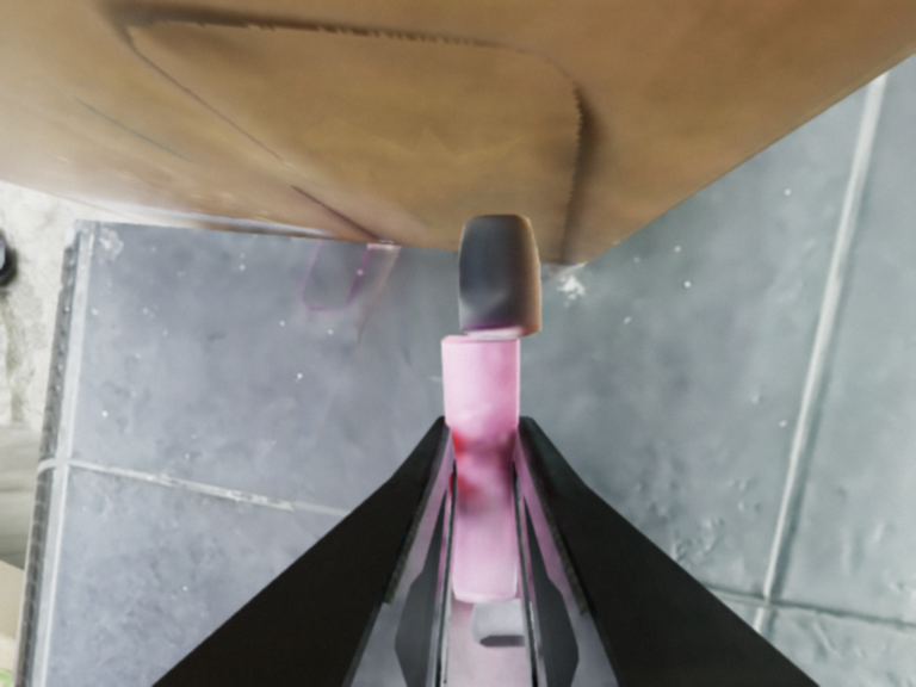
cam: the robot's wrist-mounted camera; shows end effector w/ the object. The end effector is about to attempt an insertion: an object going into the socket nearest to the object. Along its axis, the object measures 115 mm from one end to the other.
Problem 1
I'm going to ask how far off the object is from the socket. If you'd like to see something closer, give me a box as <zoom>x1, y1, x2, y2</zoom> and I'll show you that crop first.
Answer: <zoom>310, 357, 640, 687</zoom>
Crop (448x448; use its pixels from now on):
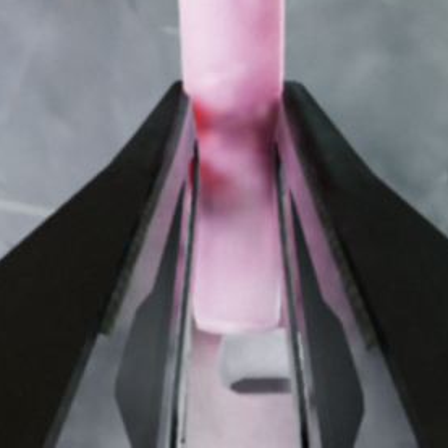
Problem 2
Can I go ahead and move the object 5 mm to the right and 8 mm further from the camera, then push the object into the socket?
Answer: No. That move goes the wrong way. Tilt the object's back end 5° to the left and 13° nearer to the camera, pivoting on its leading end. Move the object 5 mm to the right and 8 mm nearer to the camera. Then push it straight in.
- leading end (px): (236, 313)
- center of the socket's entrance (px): (263, 359)
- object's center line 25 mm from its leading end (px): (234, 230)
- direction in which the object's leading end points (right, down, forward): [0.04, 0.96, 0.29]
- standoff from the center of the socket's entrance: 5 mm
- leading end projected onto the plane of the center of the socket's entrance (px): (238, 324)
